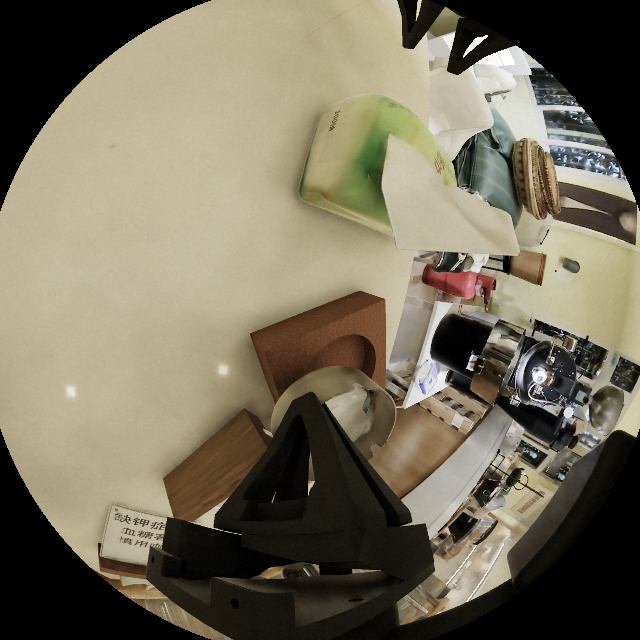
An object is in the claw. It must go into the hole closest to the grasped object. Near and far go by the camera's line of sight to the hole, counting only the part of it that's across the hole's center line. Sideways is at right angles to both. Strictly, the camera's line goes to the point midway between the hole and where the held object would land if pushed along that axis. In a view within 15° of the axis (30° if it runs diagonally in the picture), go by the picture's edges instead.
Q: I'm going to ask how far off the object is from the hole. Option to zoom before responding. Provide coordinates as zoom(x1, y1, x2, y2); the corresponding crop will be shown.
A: zoom(180, 280, 420, 520)
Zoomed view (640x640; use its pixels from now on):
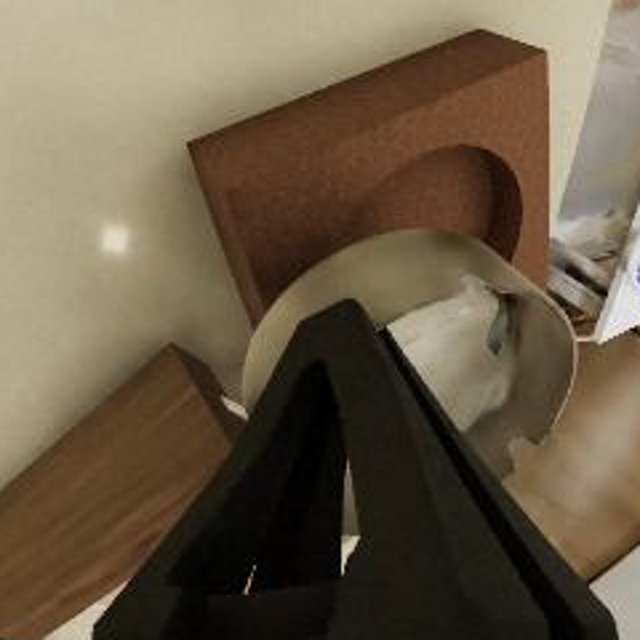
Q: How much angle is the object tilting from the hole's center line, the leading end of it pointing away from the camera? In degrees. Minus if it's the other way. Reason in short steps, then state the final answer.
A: Leading end at (387, 358)
10 mm back along its center line: (403, 380)
If it were straight, that would be at (408, 380)
The difference has a component of 3.1 px towards the camera
At about 2.14 px/mm, that's 3.1 / 2.14 = 1.4 mm
Its back end leans asin(1.4 / 10) = 8° that way, so its leading end points away from the camera
Answer: 8
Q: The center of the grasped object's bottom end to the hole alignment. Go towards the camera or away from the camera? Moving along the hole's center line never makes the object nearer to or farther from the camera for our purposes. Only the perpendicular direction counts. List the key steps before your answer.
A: Leading end at (387, 358), hole at (430, 262)
Gap along the axis ≈ 28.0 mm
Pushed straight in, it lands at (337, 303)
Its miss has a component of 39.2 px towards the camera
Scale that way ≈ 2.1 px/mm
Offset = 39.2 / 2.1 = 18.7 mm
Answer: away
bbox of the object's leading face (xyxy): [241, 227, 512, 460]
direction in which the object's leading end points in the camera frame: [-0.39, -0.27, 0.88]
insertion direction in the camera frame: [-0.53, -0.31, 0.79]
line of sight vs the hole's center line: 50 deg
